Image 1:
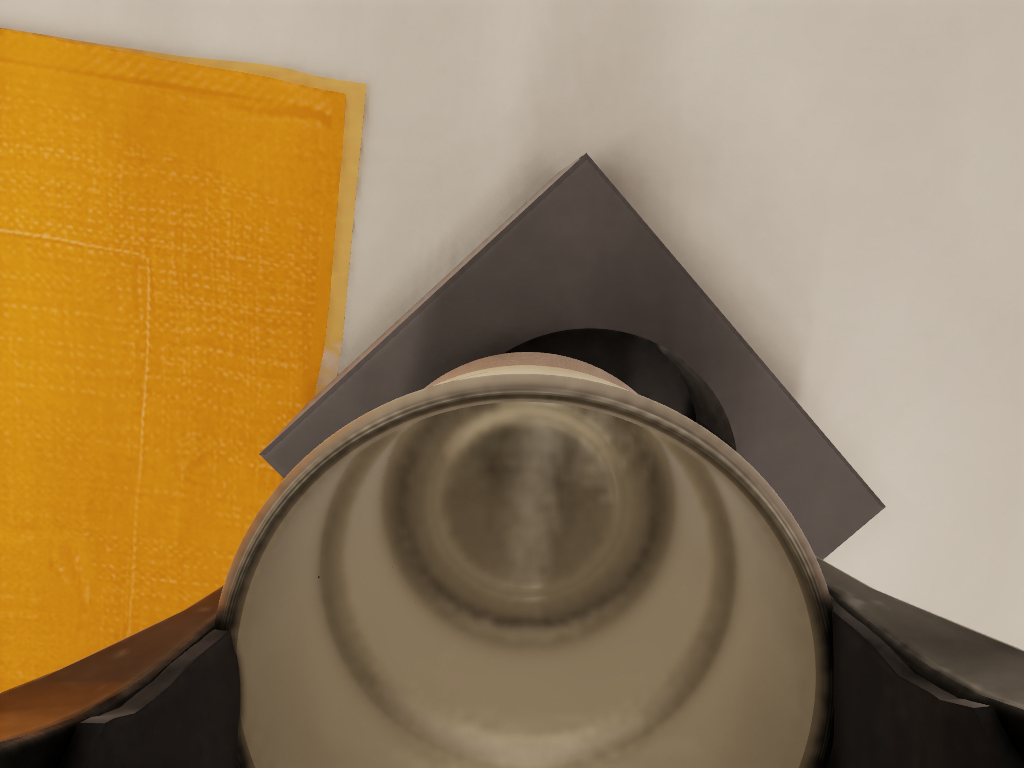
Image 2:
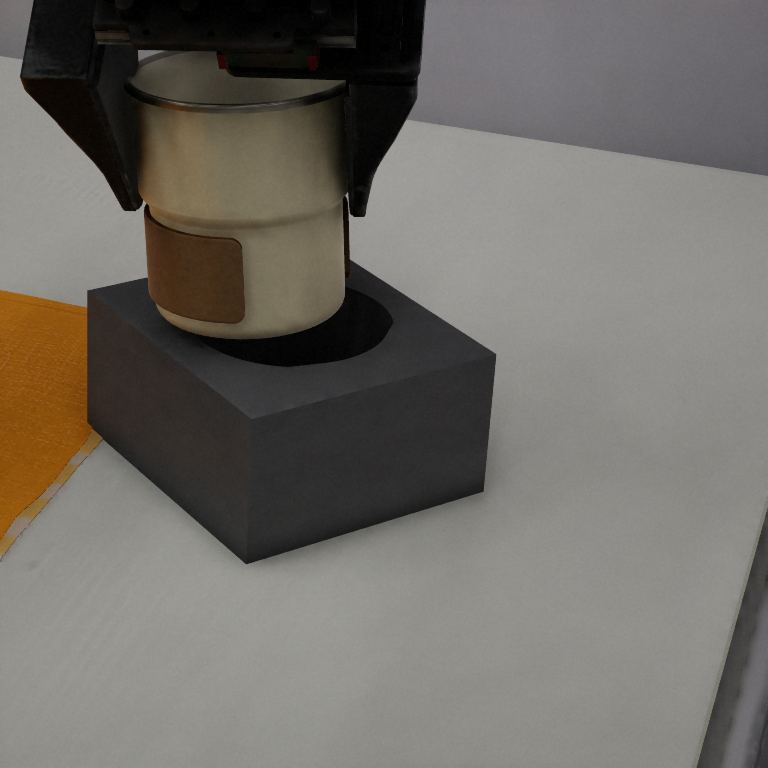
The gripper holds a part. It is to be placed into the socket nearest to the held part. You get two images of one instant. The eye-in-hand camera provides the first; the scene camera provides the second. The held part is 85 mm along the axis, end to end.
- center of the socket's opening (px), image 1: (586, 482)
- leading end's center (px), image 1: (527, 501)
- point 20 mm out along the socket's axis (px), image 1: (600, 510)
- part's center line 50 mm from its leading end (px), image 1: (525, 585)
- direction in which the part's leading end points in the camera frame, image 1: [0.02, -0.14, 0.99]
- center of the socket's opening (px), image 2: (291, 320)
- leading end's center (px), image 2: (250, 307)
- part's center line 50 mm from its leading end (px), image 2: (244, 170)
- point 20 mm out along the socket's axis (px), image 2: (293, 268)
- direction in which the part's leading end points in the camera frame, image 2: [0.01, 0.91, 0.41]
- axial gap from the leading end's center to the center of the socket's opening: 5 mm
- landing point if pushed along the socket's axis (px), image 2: (250, 319)
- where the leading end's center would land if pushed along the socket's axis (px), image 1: (525, 494)

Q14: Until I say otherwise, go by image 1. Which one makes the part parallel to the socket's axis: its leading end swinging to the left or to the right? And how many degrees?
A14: left, 4°

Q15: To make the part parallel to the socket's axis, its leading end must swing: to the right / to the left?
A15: left

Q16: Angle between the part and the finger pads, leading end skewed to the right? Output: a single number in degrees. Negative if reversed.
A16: 1

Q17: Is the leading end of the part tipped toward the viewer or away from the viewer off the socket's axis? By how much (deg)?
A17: away, 4°

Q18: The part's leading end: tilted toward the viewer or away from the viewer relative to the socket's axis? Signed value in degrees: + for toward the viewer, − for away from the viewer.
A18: -4

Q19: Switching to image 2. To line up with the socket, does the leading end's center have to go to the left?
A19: no

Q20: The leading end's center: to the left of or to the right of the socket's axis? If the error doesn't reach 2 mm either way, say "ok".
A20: left
